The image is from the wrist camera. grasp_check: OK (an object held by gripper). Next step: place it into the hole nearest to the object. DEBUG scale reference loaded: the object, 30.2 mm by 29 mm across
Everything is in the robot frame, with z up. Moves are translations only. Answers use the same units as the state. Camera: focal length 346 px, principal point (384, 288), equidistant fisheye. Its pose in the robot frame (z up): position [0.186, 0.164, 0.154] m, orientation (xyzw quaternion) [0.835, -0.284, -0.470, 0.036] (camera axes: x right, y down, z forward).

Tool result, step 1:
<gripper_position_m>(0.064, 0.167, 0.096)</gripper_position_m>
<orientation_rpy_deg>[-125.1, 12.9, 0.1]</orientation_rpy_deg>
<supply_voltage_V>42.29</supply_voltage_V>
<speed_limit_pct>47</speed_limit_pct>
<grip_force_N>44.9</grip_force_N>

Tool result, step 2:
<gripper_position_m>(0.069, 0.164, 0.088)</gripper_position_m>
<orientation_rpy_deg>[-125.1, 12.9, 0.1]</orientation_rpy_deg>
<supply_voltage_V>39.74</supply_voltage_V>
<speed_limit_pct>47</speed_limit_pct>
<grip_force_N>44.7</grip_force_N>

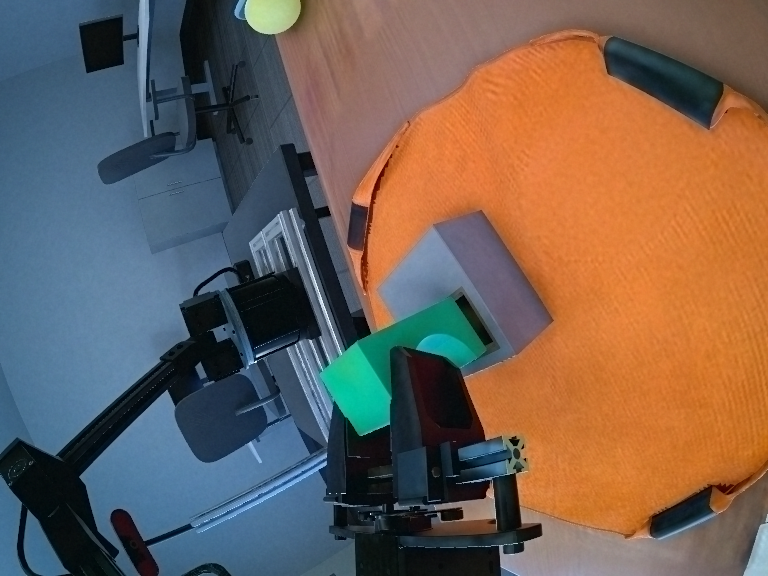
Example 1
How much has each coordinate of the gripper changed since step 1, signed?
(0.005, -0.003, -0.008)

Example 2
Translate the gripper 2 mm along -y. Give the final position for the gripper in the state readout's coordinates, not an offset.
(0.069, 0.162, 0.088)

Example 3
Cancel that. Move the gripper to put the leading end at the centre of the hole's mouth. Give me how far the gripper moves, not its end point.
(0.000, 0.000, -0.009)
